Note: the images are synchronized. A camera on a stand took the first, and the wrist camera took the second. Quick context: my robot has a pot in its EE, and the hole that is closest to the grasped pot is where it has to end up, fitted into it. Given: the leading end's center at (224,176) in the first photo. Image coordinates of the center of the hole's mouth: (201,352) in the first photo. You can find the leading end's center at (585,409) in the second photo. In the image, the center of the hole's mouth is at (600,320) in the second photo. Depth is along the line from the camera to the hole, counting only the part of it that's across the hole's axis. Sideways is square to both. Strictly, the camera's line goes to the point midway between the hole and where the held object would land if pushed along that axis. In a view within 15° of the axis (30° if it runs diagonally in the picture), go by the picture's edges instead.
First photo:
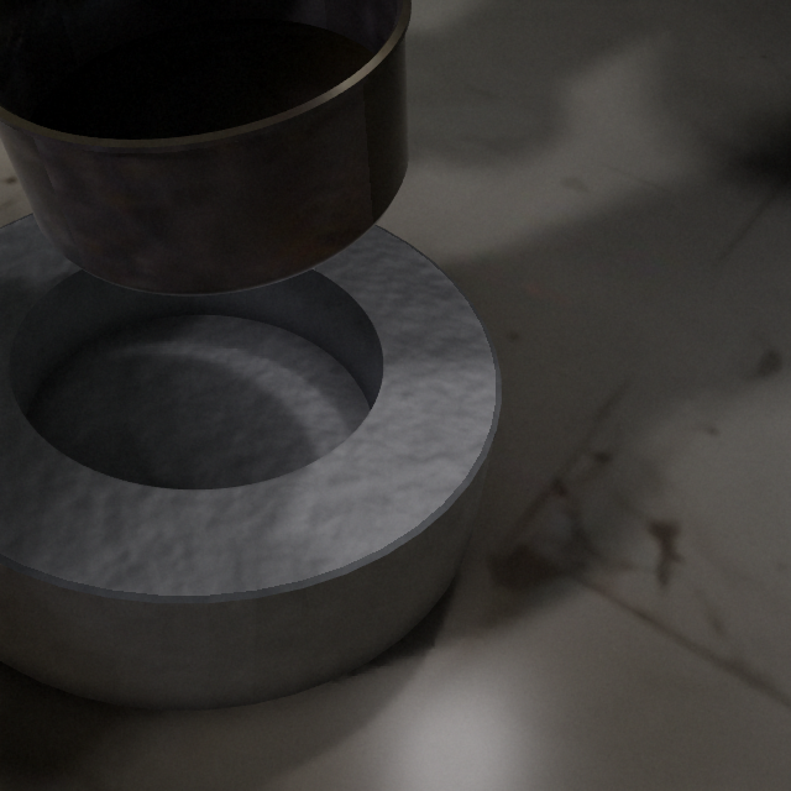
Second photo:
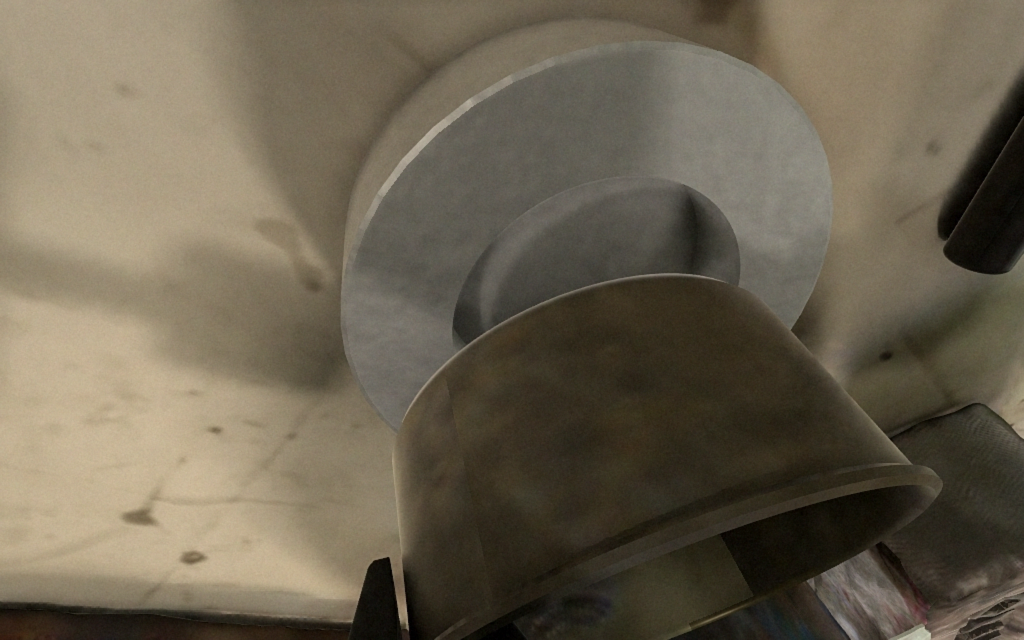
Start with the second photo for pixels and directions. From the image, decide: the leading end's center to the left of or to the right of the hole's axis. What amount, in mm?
Left, 13.2 mm
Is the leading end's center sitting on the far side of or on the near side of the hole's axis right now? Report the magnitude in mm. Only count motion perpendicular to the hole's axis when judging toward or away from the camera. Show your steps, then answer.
The second photo: leading end at (585,409), hole at (600,320)
The first photo: leading end at (224,176), hole at (201,352)
Let g be the gap along the axis, d the offset away from the second photo's camera, and s the offset to the right in the second photo
s ≈ -13.2 mm
In the second photo it looks 14.3 mm out along the axis: 0.69 g + 0.72 d + 0.05 s = 14.3
In the first photo it looks 37.7 mm out along the axis: 0.75 g - 0.3 d - 0.59 s = 37.7
Solving: g = 34.8 mm, d = -12.6 mm
Answer: Near side, 12.6 mm
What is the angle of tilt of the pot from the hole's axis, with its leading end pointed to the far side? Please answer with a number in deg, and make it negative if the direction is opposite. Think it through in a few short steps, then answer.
If it were straight, the pot would be seen about 52° from end-on
It's seen about 63° from end-on
Its back end leans 63 - 52 = 11° to the far side, so its leading end points to the near side
Answer: -11
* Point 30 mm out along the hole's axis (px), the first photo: (199,243)
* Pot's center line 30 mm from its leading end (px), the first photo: (196,51)
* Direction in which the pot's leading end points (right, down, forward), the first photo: [0.07, 0.67, 0.74]
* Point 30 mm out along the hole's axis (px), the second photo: (647,398)
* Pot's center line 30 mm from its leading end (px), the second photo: (648,555)
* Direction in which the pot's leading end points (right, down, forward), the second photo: [-0.27, -0.72, 0.64]
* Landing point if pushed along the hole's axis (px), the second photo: (540,311)
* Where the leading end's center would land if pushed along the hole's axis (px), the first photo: (224,302)
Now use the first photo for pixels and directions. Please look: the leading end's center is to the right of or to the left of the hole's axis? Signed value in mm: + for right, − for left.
5.3
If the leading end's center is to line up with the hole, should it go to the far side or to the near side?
Near side
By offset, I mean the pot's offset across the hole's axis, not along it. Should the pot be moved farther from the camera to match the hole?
No
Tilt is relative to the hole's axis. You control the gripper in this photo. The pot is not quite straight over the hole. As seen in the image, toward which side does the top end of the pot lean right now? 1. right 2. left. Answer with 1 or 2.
2
